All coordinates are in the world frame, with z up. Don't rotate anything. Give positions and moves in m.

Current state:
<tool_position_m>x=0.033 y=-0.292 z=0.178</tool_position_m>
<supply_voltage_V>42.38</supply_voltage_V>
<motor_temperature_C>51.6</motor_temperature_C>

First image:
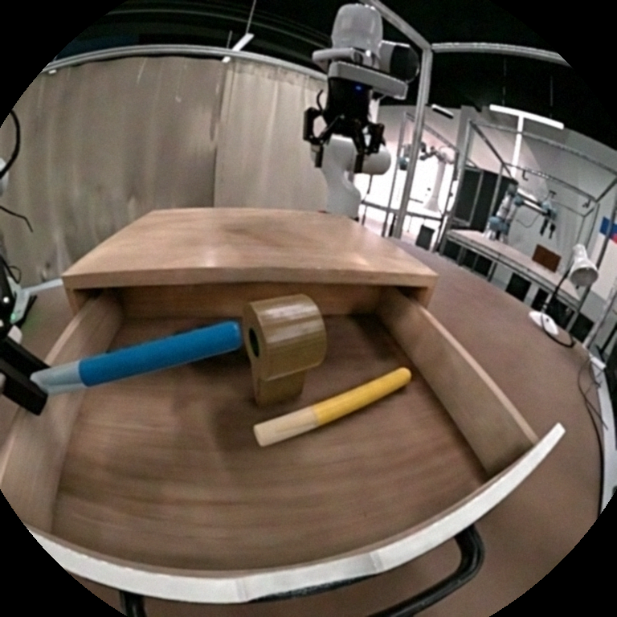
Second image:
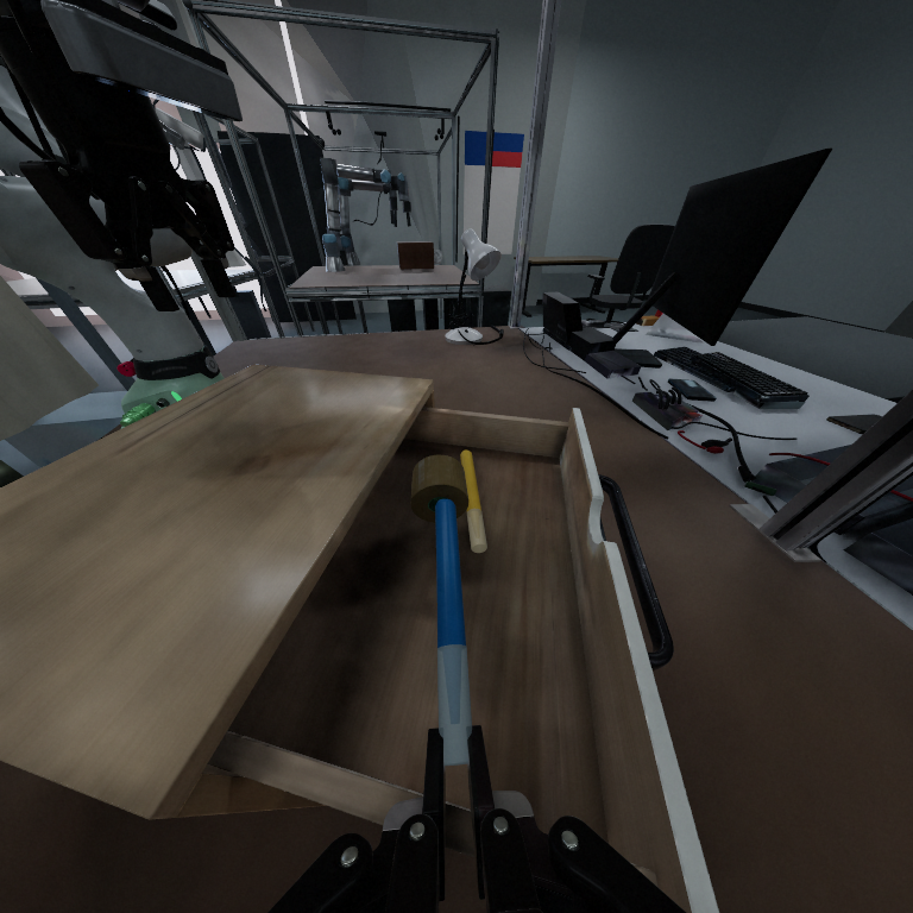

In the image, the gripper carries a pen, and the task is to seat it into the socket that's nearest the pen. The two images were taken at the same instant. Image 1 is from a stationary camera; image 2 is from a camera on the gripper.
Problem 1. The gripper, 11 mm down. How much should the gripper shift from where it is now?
x=0.000 y=0.000 z=-0.011
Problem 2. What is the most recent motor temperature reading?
51.6 C
